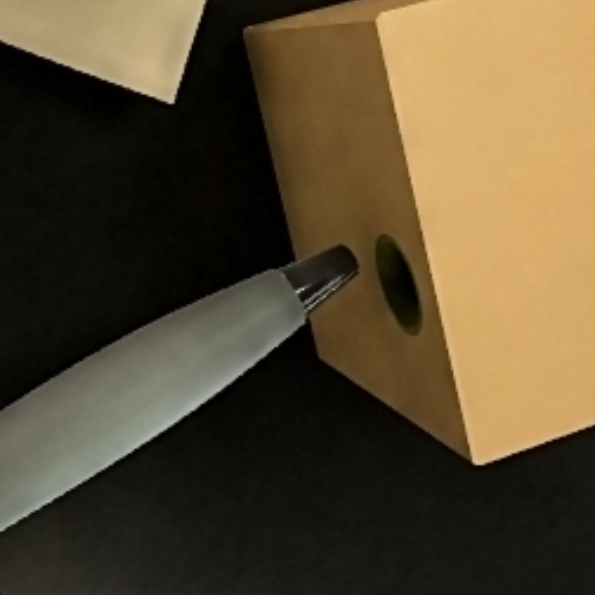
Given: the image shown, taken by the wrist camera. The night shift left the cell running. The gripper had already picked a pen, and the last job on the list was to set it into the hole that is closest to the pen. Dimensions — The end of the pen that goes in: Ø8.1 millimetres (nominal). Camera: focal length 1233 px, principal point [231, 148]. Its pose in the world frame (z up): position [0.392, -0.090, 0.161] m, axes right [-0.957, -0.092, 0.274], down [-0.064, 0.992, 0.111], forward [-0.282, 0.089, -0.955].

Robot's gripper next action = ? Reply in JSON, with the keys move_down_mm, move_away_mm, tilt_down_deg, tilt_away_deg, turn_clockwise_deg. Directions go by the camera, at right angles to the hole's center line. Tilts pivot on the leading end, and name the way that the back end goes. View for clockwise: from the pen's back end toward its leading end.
{"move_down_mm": 4.3, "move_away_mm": -4.6, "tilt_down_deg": -14, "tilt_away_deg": 1, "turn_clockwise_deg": 0}

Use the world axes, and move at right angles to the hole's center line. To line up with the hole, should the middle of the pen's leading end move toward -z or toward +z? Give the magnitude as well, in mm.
+z, 5.7 mm

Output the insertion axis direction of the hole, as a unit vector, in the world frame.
[-0.95, -0.32, 0.00]

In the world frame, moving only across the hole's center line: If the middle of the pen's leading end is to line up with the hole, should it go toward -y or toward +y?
+y

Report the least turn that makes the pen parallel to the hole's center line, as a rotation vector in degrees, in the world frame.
[-2, 5, -13]
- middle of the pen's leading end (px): [350, 258]
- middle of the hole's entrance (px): [398, 284]
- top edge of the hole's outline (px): [383, 240]
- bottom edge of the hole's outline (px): [412, 329]
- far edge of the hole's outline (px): [383, 288]
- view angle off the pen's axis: 72°
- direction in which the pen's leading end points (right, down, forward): [0.84, -0.47, 0.27]
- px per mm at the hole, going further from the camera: 3.1
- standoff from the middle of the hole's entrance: 2.8 mm
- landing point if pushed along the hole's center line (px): [372, 251]
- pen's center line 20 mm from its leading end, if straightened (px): [181, 309]
